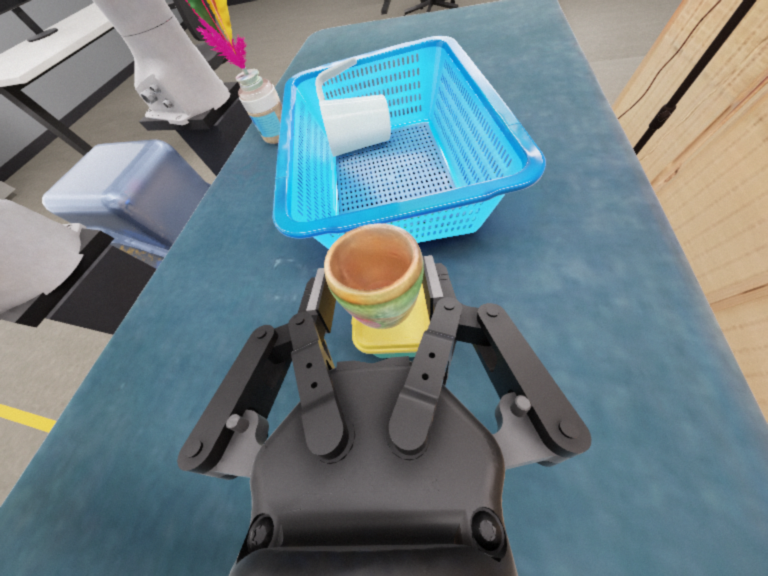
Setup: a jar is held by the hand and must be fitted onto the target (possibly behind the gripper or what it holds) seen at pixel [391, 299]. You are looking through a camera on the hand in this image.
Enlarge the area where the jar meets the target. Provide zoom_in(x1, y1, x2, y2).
zoom_in(250, 210, 510, 470)
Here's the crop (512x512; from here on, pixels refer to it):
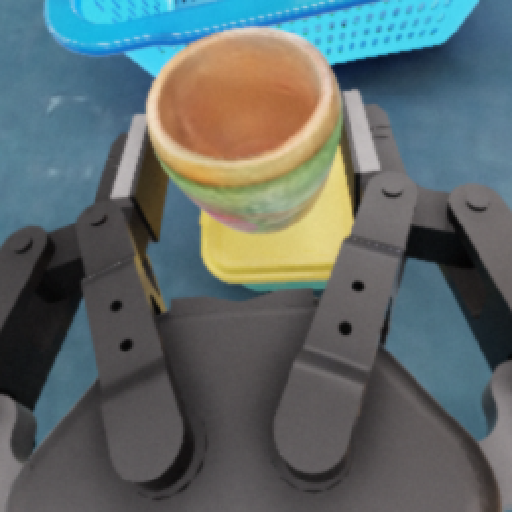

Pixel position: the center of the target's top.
(279,175)

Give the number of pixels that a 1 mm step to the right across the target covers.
2.2

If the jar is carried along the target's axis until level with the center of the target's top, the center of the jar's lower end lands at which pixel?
(273,210)

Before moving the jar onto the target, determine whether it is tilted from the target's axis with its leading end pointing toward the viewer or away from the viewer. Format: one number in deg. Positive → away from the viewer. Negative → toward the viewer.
-8

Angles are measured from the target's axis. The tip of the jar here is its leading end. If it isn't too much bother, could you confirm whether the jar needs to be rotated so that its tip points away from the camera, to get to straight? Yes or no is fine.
Yes

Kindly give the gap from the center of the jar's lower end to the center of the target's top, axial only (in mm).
29.8

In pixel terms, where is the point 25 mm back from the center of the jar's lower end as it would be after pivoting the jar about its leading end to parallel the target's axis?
(252,153)

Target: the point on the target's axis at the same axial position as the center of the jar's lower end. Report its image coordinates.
(270,144)

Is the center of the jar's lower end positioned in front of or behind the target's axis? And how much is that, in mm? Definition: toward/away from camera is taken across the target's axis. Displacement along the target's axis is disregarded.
15.2 mm in front

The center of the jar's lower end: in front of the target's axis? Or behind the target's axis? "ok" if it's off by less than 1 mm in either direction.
in front

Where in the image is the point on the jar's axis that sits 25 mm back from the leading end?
(253,144)

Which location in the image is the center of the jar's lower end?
(263,183)

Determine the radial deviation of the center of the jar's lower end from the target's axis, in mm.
16.8
